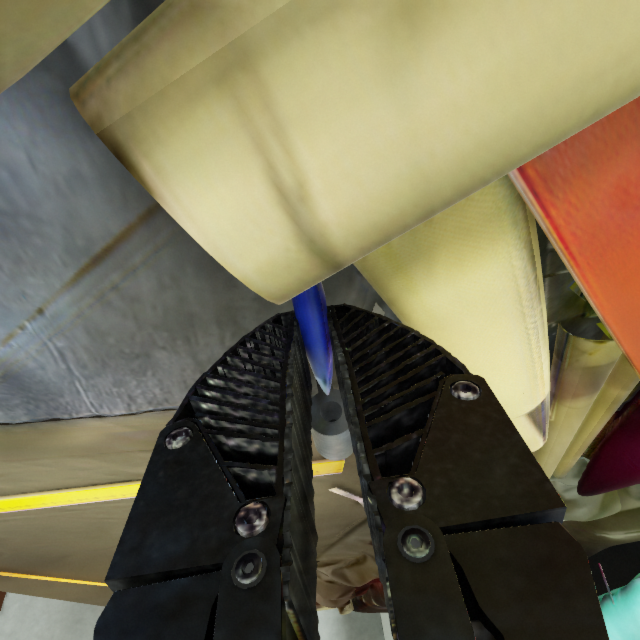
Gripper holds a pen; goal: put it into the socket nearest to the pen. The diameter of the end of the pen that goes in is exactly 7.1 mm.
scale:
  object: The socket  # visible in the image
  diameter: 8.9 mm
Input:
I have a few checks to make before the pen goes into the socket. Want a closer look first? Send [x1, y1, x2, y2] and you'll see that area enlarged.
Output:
[260, 340, 360, 440]
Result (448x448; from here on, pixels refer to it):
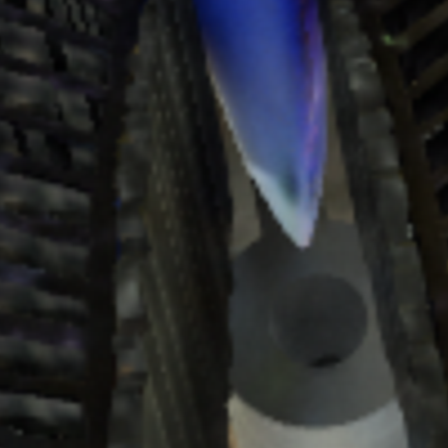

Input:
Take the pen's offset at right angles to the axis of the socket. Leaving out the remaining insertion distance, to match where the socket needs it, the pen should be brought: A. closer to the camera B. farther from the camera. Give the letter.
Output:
A
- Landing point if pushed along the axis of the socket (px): (306, 261)

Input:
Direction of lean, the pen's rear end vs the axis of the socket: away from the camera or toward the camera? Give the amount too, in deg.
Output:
Toward, 1°
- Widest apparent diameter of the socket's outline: 99 px
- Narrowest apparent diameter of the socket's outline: 92 px
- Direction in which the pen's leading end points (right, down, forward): [0.10, 0.60, 0.79]
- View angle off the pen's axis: 26°
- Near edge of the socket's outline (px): (326, 366)
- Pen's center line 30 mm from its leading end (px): (269, 65)
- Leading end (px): (302, 240)
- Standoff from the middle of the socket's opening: 4 mm
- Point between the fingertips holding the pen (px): (259, 20)
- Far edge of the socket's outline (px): (310, 274)
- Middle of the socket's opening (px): (318, 319)
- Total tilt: 1°
